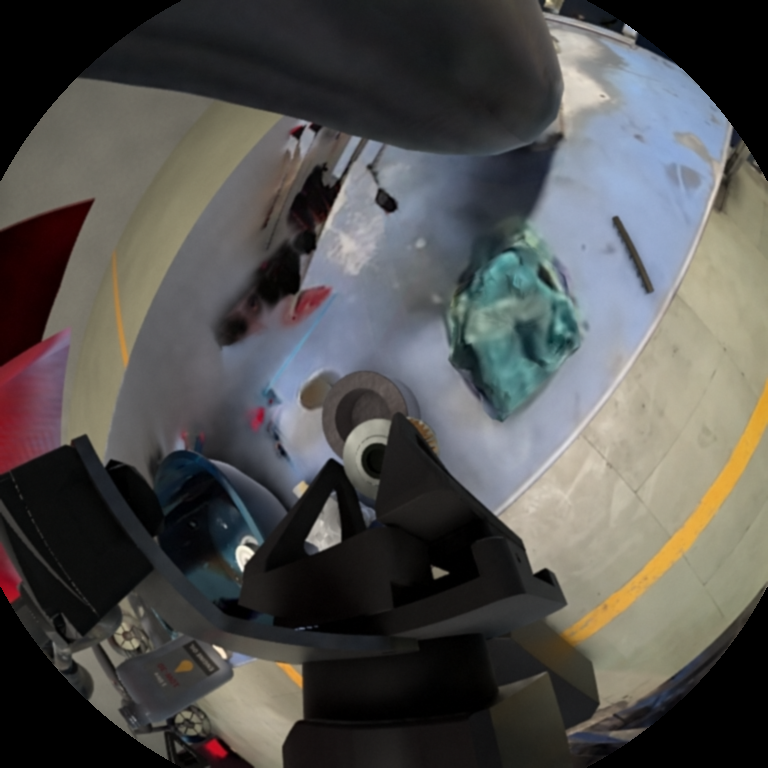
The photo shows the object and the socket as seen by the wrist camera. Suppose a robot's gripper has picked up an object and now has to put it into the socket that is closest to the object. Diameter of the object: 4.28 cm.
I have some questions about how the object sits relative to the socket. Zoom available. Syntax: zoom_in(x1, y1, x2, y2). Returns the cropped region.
zoom_in(300, 360, 570, 630)
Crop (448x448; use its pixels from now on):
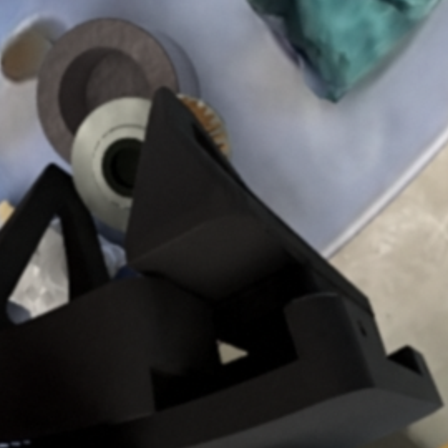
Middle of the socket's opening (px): (102, 98)
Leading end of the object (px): (178, 148)
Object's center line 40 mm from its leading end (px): (141, 163)
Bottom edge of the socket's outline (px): (111, 149)
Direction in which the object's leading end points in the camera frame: [0.38, 0.08, 0.92]
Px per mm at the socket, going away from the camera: 2.1
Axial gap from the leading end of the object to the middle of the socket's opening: 2.2 mm
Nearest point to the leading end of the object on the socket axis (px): (99, 98)
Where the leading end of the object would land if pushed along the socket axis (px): (180, 147)
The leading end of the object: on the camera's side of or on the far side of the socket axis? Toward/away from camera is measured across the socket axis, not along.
Camera's side
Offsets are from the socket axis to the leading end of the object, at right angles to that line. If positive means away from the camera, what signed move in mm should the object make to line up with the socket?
+30.6 mm
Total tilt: 1 degree
